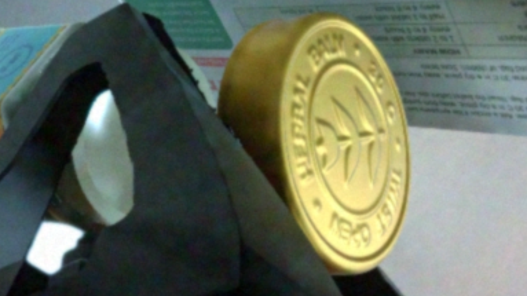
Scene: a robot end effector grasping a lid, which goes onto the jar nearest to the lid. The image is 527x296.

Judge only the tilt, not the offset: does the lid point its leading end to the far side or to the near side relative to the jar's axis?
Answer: Near side
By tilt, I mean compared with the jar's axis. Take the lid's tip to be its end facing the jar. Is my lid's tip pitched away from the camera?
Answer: No.
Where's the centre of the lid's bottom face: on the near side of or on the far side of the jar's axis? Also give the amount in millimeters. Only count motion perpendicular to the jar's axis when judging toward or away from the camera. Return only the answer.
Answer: 0.8 mm to the near side
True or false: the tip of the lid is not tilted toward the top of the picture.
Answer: True
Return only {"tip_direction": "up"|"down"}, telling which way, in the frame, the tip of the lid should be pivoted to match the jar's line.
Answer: {"tip_direction": "up"}
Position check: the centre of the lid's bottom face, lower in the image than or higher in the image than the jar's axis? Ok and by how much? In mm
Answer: 0.1 mm lower
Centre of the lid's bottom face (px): [295, 146]
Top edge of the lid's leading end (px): [285, 21]
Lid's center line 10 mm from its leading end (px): [350, 139]
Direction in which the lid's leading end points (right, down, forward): [-0.78, 0.16, 0.60]
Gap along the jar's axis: 35.6 mm
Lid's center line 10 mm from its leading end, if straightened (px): [346, 150]
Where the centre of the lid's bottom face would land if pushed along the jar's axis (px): [147, 135]
